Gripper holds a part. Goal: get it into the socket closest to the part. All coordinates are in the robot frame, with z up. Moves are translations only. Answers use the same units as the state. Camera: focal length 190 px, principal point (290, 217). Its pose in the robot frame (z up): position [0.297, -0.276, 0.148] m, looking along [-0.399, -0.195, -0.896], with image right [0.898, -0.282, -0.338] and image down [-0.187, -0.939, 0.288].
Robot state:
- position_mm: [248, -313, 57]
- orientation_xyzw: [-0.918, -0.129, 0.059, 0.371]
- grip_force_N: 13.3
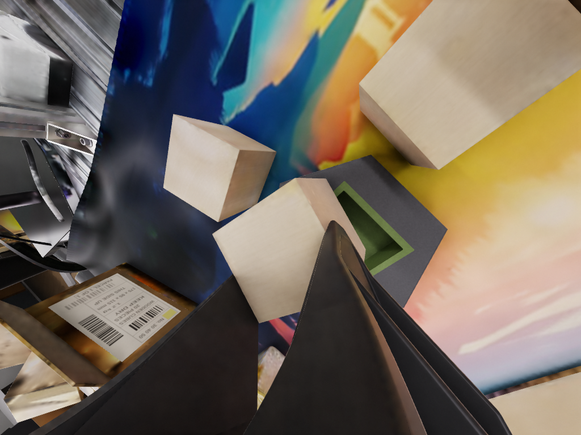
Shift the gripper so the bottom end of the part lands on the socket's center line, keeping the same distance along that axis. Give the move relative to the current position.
[19, -16, 0]
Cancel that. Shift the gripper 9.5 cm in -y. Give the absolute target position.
[248, -408, 57]
